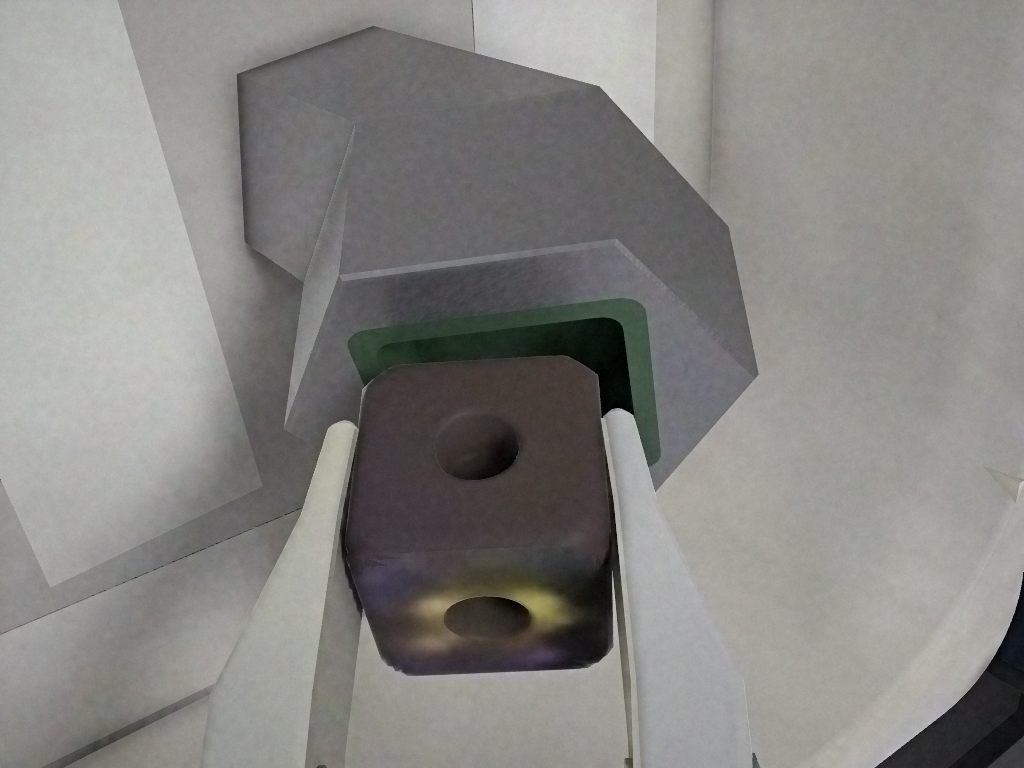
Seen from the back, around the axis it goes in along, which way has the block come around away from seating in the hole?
Clockwise

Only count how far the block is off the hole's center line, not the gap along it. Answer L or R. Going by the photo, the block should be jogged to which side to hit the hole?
R

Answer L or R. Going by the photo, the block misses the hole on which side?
L

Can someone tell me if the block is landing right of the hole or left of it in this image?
It's landing left of it.

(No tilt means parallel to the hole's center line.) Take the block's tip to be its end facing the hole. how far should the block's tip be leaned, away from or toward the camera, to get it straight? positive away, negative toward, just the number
-4°

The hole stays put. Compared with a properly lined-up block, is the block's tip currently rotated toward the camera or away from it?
The tip is rotated 4° away from the camera.

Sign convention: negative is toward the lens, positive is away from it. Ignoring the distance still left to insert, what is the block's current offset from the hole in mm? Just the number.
-3.3
